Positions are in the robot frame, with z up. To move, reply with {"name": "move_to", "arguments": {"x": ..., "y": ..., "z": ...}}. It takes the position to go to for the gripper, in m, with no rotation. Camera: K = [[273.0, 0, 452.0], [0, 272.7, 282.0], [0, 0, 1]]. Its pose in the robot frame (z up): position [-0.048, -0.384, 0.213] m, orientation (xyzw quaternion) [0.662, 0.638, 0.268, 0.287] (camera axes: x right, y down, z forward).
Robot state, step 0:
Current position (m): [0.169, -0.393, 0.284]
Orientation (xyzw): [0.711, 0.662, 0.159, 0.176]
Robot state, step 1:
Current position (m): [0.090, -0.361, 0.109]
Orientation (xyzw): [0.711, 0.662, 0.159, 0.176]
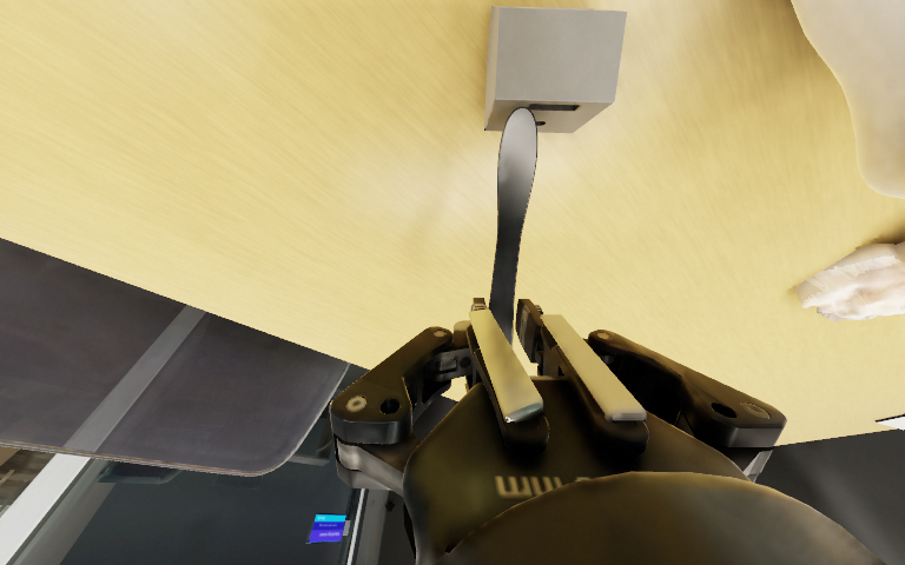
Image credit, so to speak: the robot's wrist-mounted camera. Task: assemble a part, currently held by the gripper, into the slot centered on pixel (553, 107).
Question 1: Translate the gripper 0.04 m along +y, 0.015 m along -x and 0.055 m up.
{"name": "move_to", "arguments": {"x": 0.075, "y": -0.321, "z": 0.164}}
